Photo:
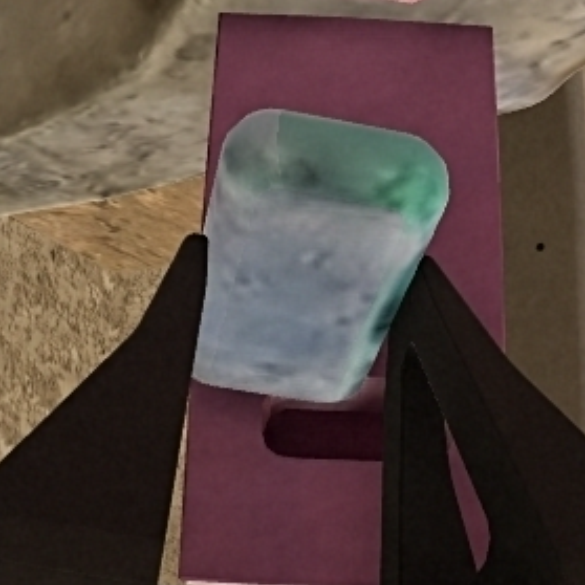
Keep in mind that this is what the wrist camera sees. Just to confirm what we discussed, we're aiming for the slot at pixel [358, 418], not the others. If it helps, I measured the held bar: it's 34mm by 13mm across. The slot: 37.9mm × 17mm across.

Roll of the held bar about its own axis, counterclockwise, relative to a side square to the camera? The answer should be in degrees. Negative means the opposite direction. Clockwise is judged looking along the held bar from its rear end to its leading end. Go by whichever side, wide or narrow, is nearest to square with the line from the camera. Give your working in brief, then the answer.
Across its leading end, its midline runs from (190, 362) to (341, 386)
Square to the camera, that would run from (193, 349) to (339, 399)
So it's rolled about 12° counterclockwise
=> 12
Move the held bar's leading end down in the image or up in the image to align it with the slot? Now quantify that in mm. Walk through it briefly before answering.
Leading end at (266, 375), slot at (358, 418)
Gap along the axis ≈ 13.9 mm
Pushed straight in, it lands at (265, 390)
Its miss has a component of 26.9 px up in the image
Scale that way ≈ 4.95 px/mm
Offset = 26.9 / 4.95 = 5.4 mm
=> down, 5.4 mm
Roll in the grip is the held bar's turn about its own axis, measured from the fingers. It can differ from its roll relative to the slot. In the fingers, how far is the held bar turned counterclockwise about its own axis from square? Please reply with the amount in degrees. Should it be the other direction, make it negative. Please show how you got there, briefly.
Across its leading end, its midline runs from (190, 362) to (341, 386)
Square in the fingers, that would run from (190, 363) to (341, 386)
So it's rolled about 1° clockwise
=> -1
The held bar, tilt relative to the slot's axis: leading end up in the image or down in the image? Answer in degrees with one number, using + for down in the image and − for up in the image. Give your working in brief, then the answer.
Leading end at (266, 375)
50 mm back along its center line: (328, 193)
If it were straight, that would be at (269, 297)
The difference has a component of 113.5 px up in the image
At about 6.49 px/mm, that's 113.5 / 6.49 = 17.5 mm
Its rear end leans asin(17.5 / 50) = 20° that way, so its leading end points down in the image
=> 20
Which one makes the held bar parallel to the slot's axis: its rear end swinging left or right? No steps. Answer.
left
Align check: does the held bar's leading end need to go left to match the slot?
no
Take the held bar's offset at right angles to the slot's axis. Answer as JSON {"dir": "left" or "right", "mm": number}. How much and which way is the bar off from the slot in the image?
{"dir": "left", "mm": 18.2}
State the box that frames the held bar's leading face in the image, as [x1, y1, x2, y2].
[189, 344, 341, 406]
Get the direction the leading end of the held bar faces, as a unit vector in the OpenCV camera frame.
[-0.21, 0.69, 0.69]
